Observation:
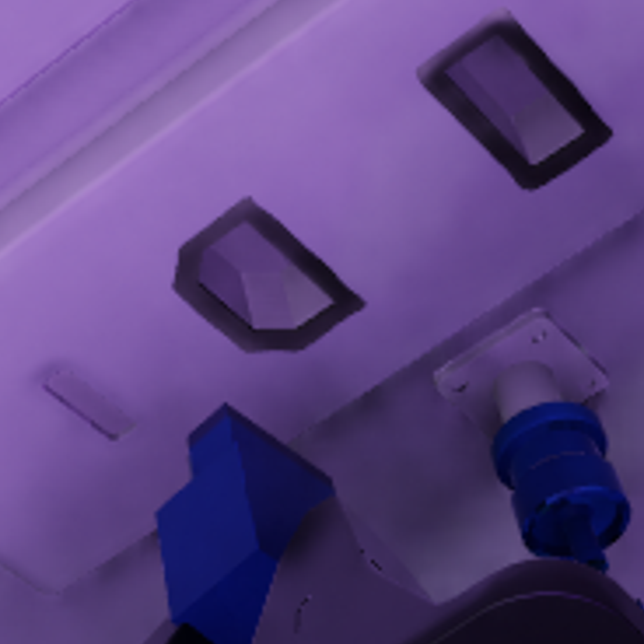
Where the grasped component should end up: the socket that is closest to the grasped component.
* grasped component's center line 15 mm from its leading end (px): (273, 556)
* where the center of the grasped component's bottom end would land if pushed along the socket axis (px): (216, 296)
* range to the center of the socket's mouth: 23.8 cm
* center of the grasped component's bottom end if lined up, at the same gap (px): (301, 452)
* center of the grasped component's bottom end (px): (253, 463)
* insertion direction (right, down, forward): [-0.11, -0.64, 0.76]
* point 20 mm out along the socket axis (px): (289, 403)
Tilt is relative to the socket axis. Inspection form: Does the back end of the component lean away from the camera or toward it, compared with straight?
The back end leans 6.6° toward the camera.
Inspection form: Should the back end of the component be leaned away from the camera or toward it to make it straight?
The back end should be leaned 6.6° away from the camera.
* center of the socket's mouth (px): (259, 286)
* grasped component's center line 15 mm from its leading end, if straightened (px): (277, 567)
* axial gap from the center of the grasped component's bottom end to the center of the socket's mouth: 27.6 mm
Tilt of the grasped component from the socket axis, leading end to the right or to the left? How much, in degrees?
right, 0.3°
